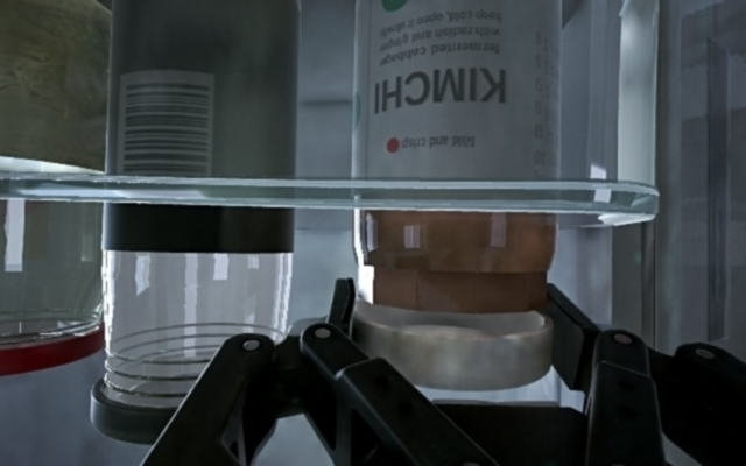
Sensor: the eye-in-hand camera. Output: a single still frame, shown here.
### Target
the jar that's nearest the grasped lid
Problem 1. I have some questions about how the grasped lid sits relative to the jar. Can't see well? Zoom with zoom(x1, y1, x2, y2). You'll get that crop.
zoom(310, 126, 650, 466)
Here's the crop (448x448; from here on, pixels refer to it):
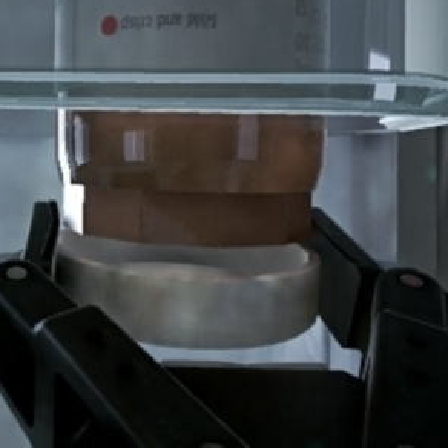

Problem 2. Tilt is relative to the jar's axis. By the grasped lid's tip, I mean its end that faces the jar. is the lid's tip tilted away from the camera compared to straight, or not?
no

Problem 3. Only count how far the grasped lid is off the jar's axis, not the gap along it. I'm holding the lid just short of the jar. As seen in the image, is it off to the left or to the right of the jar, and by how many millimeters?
To the left, 0.9 mm

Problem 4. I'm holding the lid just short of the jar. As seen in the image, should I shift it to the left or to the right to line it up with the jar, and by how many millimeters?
To the right, 0.9 mm

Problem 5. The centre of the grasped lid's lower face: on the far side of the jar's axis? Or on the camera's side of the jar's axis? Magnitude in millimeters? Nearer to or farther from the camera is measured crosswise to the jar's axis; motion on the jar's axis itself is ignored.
Can't tell exactly from this view: somewhere between 3.0 mm to the camera's side and 11.0 mm to the far side. A closer look or another angle would help.

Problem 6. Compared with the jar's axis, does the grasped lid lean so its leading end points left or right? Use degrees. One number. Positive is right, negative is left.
1
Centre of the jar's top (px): (182, 227)
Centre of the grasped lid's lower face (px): (178, 242)
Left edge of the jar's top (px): (66, 222)
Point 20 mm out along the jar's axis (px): (180, 298)
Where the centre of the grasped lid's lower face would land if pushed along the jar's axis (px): (178, 227)
